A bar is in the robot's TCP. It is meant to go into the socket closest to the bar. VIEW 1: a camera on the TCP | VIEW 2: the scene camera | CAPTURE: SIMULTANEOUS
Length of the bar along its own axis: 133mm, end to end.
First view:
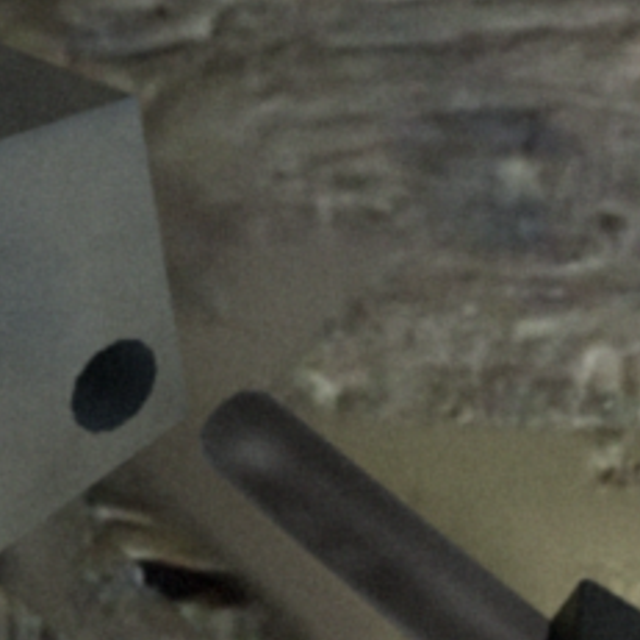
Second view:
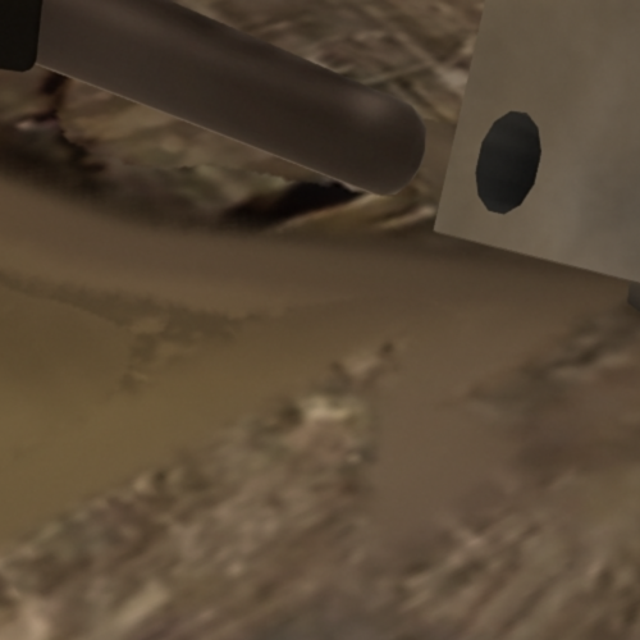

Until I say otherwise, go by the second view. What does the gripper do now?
Swing the bar's tail end 4.4° toward the bottom of the picture and 9.4° toward the viewer, pivoting on its leading end. Move the bar 0.0028 m toward the top of the picture and 0.0016 m away from the viewer. Then guide it straight in.
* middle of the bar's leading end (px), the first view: (219, 415)
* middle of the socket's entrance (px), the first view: (116, 386)
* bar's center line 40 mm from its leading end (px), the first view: (460, 607)
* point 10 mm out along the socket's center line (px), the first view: (171, 417)
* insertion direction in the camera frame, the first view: [-0.86, -0.42, 0.29]
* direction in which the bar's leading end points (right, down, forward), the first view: [-0.79, -0.57, 0.23]
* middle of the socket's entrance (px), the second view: (507, 162)
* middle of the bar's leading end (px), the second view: (416, 158)
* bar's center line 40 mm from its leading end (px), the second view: (111, 41)
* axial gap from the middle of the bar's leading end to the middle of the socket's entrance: 0.0157 m
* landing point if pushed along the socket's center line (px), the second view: (509, 184)
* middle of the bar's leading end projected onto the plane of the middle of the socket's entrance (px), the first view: (131, 367)
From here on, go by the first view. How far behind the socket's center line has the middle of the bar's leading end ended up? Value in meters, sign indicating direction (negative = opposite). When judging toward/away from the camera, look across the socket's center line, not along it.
0.0005
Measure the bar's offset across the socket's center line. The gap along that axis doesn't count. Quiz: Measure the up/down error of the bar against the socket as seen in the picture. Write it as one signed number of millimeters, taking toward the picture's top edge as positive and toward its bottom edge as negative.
+3.2 mm
